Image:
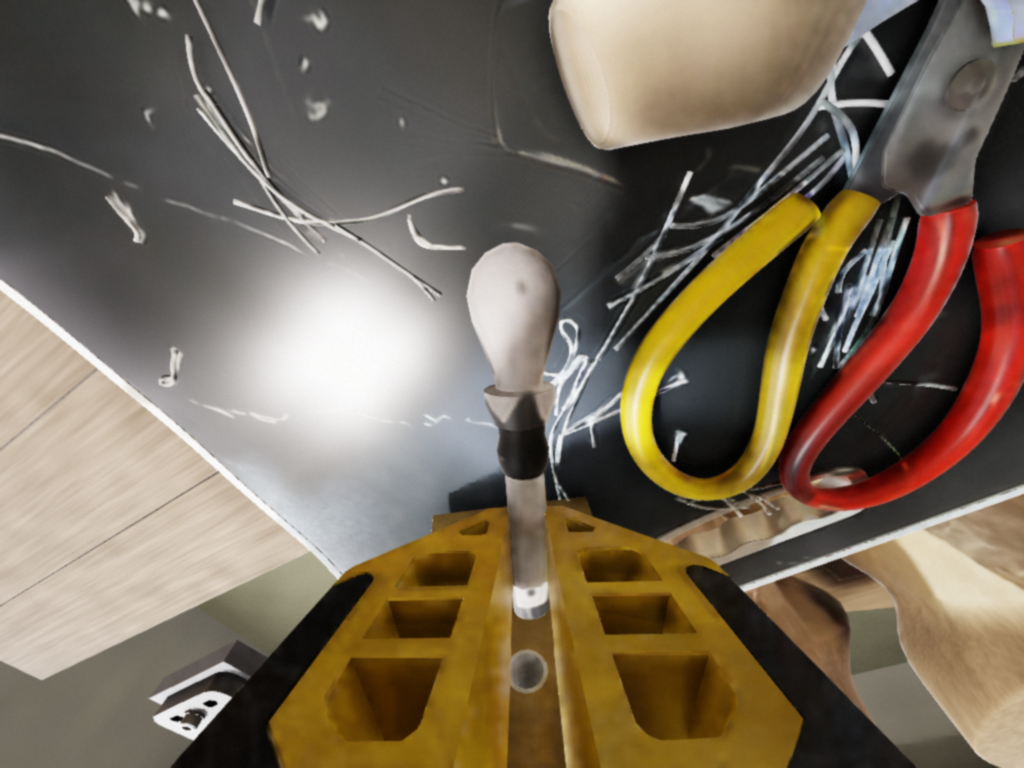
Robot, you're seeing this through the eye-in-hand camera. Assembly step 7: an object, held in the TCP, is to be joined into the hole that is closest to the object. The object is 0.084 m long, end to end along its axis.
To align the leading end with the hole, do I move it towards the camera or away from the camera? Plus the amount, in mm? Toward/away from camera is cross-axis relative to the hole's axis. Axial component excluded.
3 mm away
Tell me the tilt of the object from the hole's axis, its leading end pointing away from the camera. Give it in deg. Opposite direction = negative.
-11
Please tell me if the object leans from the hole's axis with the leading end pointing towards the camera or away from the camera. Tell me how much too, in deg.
11° towards
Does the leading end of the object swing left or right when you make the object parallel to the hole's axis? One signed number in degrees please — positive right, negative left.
+1
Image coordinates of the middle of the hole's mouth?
(526, 670)
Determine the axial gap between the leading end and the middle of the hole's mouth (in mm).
31
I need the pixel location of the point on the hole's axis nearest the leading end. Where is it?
(520, 601)
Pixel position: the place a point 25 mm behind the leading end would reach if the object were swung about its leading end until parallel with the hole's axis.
(527, 539)
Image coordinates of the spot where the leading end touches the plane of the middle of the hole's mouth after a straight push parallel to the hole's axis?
(536, 681)
